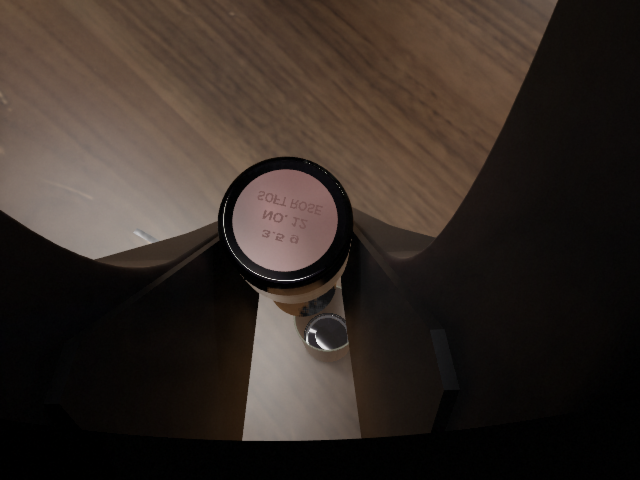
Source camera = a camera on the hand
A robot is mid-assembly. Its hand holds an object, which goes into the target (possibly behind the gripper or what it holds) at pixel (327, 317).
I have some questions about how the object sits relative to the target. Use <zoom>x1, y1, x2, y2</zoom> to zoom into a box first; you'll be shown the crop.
<zoom>210, 170, 450, 410</zoom>
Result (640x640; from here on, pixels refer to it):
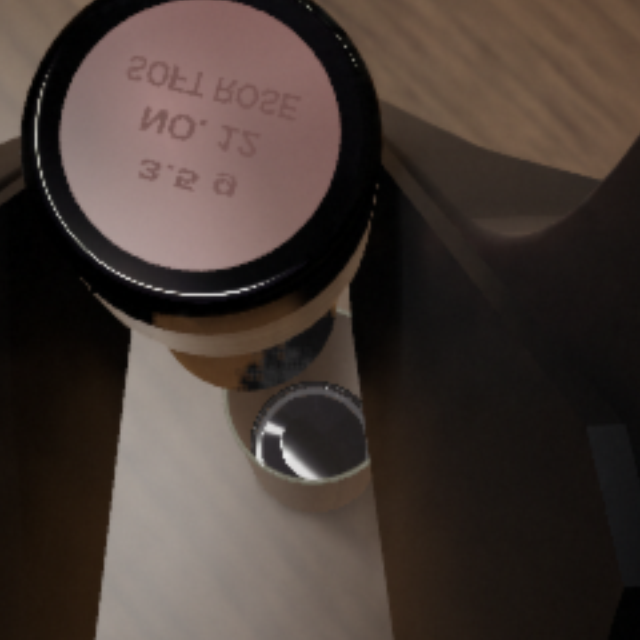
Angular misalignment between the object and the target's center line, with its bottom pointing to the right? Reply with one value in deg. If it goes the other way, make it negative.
0
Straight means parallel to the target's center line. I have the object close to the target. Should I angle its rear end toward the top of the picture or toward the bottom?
Top
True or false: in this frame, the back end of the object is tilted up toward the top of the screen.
False
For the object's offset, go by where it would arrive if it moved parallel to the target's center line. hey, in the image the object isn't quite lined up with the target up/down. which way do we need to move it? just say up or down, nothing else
down
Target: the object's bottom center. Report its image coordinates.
[246, 301]
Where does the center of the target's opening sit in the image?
[312, 392]
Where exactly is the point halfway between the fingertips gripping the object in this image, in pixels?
[225, 144]
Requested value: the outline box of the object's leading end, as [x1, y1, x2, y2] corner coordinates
[156, 212, 336, 391]
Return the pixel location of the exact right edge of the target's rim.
[398, 392]
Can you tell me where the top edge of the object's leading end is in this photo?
[246, 212]
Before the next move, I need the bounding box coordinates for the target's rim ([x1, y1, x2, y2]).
[228, 308, 397, 478]
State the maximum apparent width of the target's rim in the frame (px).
171 px
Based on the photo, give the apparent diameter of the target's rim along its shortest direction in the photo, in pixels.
168 px
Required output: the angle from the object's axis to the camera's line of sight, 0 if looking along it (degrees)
8°
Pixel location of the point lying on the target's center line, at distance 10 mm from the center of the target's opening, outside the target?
[312, 379]
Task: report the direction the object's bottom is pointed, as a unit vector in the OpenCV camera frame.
[0.01, 0.21, 0.98]
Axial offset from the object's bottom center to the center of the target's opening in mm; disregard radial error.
Can't tell exactly from nearly end-on: about 19 to 37 mm. A look from the side would help.
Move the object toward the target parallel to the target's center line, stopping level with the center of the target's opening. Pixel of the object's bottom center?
[258, 352]
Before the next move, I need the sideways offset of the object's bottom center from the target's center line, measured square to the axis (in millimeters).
7 mm
